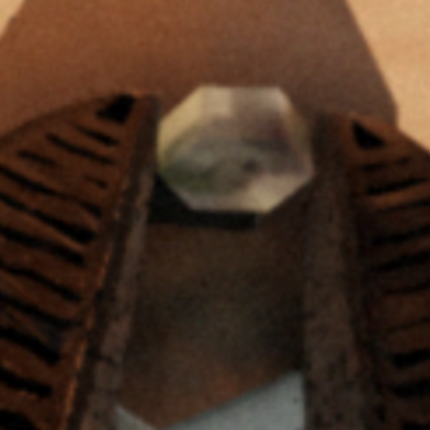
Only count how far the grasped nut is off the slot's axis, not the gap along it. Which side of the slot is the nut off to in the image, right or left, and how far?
Right, 4.4 mm

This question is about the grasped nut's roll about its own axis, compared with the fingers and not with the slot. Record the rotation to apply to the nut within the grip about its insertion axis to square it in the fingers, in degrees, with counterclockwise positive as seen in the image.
-6°

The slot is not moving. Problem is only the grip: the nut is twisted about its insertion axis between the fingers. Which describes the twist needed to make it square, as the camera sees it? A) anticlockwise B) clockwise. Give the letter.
B

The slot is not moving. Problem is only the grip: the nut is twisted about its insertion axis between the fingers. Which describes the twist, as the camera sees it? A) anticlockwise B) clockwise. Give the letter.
A

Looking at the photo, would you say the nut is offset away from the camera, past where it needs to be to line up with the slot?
No

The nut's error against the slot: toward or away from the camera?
Toward

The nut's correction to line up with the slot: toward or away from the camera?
Away

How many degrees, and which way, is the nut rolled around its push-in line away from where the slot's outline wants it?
5° counterclockwise.
